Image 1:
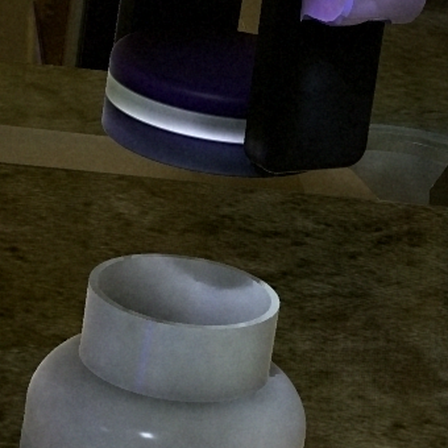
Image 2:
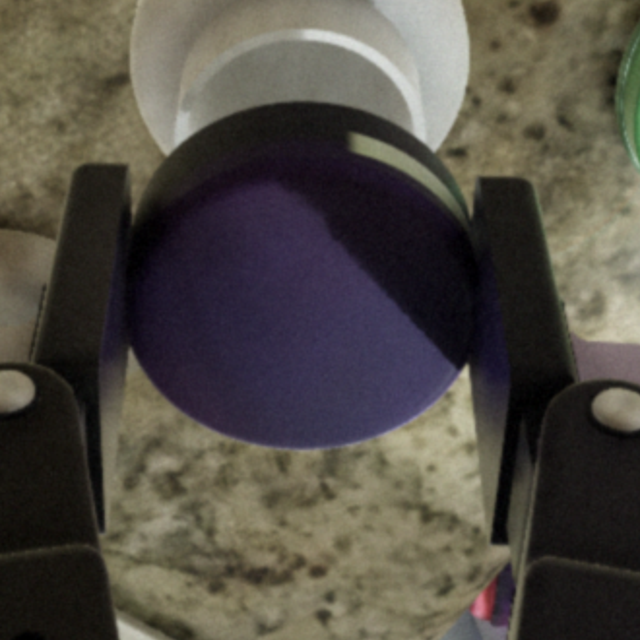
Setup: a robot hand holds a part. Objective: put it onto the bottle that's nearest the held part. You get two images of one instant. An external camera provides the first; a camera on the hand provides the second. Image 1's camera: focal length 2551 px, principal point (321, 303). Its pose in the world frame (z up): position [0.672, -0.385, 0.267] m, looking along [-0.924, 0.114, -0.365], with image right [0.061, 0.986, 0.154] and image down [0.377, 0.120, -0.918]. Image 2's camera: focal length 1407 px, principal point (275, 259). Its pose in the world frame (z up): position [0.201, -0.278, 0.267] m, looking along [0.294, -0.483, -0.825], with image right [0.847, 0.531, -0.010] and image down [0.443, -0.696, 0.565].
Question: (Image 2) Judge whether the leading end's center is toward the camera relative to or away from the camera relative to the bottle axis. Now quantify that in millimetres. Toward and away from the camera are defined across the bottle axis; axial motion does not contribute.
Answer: toward, 2 mm
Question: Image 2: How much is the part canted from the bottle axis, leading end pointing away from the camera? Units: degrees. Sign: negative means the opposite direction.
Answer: 0
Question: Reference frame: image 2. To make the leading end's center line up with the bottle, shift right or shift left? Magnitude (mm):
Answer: 0 mm
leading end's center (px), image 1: (216, 138)
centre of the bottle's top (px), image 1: (184, 290)
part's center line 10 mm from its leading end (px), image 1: (224, 83)
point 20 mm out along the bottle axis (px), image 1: (200, 184)
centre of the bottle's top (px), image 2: (300, 144)
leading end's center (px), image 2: (301, 248)
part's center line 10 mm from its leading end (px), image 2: (302, 299)
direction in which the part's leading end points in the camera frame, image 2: [0.01, -0.57, 0.82]
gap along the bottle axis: 28 mm
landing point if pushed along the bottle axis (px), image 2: (300, 131)
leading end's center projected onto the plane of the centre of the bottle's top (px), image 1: (194, 289)
